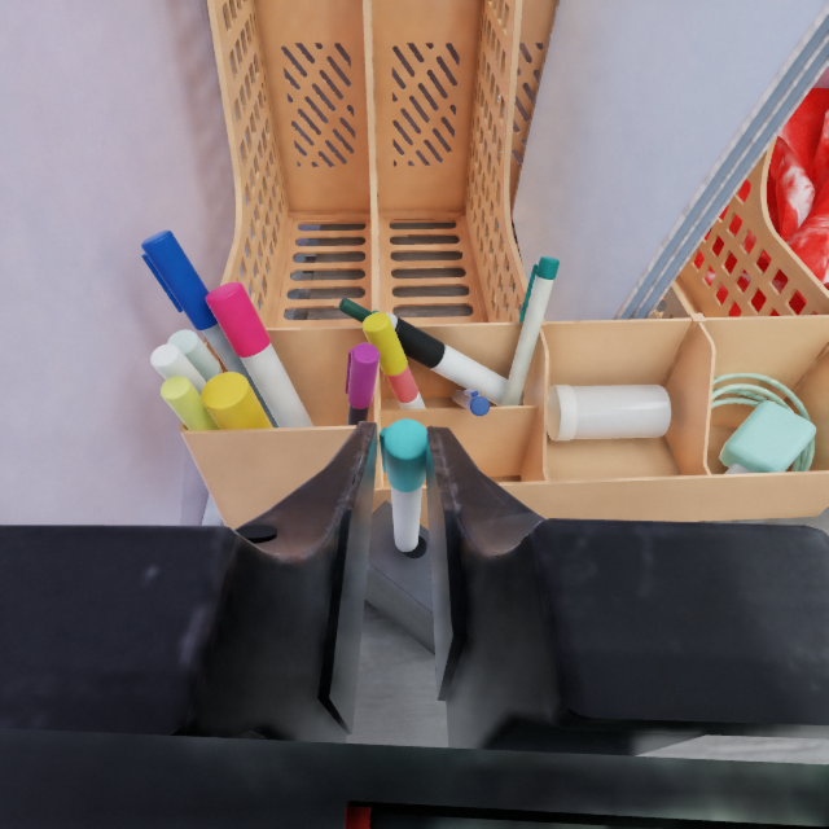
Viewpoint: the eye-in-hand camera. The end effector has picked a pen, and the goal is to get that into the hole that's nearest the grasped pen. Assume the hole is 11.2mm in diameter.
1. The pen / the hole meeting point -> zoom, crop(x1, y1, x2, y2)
crop(350, 450, 480, 580)
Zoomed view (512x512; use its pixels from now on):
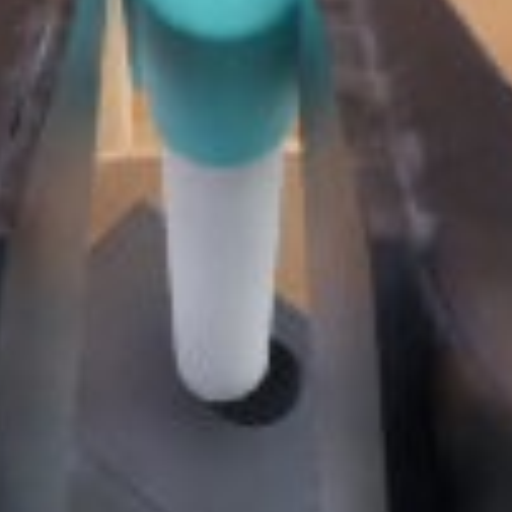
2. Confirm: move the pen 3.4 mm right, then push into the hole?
No. Swing the pen's upper end 14° to the far side, pivoting on its bottom. Then make that move, and push it straight in.
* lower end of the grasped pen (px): [221, 358]
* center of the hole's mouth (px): [252, 380]
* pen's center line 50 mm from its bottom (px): [222, 219]
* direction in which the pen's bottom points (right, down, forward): [-0.01, 0.45, 0.89]
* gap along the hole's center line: 4.2 mm
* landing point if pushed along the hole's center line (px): [221, 376]
